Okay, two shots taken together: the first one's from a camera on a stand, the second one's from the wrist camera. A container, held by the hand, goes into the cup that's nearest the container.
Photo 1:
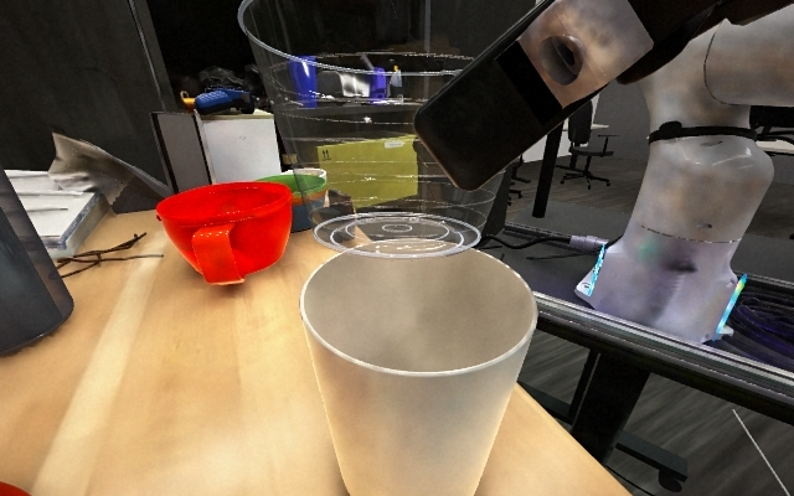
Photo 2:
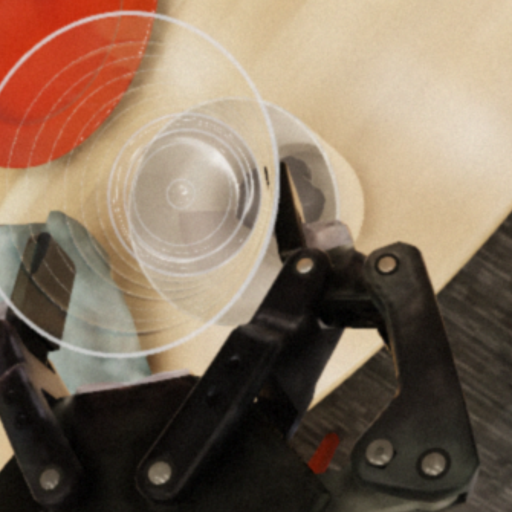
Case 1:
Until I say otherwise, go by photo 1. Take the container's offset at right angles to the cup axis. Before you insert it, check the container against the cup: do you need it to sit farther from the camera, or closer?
Farther
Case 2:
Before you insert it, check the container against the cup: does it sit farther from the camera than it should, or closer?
Closer
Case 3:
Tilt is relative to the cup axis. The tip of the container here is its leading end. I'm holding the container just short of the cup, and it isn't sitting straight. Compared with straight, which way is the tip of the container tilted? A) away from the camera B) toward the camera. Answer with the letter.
B
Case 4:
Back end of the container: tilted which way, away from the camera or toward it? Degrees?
Away from the camera, 9°
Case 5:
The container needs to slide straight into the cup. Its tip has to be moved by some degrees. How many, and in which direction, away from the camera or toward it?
9 degrees, away from the camera.
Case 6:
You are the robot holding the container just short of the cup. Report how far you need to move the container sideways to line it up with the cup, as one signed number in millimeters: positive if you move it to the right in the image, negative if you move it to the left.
+7.9 mm
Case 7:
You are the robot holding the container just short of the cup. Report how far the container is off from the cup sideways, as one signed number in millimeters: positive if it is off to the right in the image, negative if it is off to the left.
-7.9 mm
